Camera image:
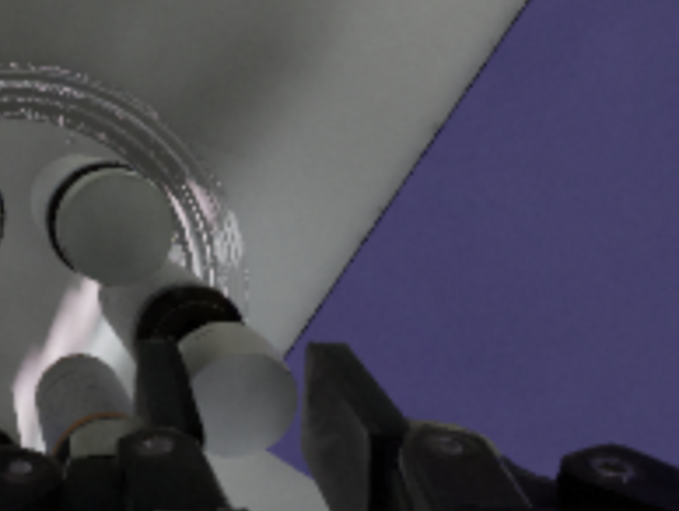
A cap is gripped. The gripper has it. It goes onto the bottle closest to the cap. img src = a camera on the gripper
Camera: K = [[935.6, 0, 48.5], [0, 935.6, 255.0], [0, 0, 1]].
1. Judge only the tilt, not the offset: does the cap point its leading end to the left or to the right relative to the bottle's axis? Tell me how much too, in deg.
0 deg
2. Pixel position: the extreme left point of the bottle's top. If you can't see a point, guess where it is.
(155, 353)
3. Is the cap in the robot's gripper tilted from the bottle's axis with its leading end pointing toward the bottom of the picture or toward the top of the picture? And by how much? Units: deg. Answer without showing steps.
13 deg up
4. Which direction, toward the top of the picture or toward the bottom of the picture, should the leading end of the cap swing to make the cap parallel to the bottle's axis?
down
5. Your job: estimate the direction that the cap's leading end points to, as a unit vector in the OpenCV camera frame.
[-0.08, -0.34, 0.94]
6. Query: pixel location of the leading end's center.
(220, 371)
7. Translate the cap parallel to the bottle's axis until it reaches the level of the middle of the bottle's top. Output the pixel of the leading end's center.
(208, 359)
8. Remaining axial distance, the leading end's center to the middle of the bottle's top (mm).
9 mm
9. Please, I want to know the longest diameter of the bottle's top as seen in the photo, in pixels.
92
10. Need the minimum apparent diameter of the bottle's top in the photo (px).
88
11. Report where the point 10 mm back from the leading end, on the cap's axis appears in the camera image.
(234, 397)
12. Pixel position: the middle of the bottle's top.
(201, 352)
